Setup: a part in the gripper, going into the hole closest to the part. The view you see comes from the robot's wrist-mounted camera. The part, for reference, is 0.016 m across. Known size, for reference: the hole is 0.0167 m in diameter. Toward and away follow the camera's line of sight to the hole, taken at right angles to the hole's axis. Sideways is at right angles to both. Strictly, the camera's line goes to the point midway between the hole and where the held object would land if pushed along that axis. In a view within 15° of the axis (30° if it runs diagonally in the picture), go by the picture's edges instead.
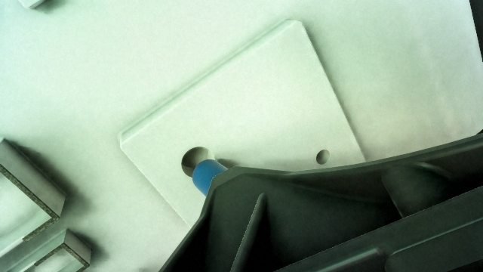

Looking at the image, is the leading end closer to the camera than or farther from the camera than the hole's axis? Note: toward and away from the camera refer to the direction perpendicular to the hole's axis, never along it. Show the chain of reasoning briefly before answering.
Leading end at [207, 175], hole at [198, 162]
Gap along the axis ≈ 9.1 mm
Pushed straight in, it lands at [203, 167]
Its miss has a component of 6.8 px farther from the camera
Scale that way ≈ 1.78 px/mm
Offset = 6.8 / 1.78 = 3.8 mm
Final answer: farther
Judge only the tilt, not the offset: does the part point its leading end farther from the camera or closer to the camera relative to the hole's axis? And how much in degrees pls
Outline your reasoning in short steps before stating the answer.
Leading end at [207, 175]
10 mm back along its center line: [215, 181]
If it were straight, that would be at [212, 183]
The difference has a component of 0.7 px closer to the camera
At about 1.9 px/mm, that's 0.7 / 1.9 = 0.4 mm
Its back end leans asin(0.4 / 10) = 2° that way, so its leading end points farther from the camera
Final answer: 2° farther
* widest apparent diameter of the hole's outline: 34 px
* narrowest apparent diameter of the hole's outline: 30 px
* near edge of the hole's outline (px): [190, 149]
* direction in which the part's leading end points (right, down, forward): [-0.45, -0.19, 0.87]
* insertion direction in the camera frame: [-0.32, -0.31, 0.89]
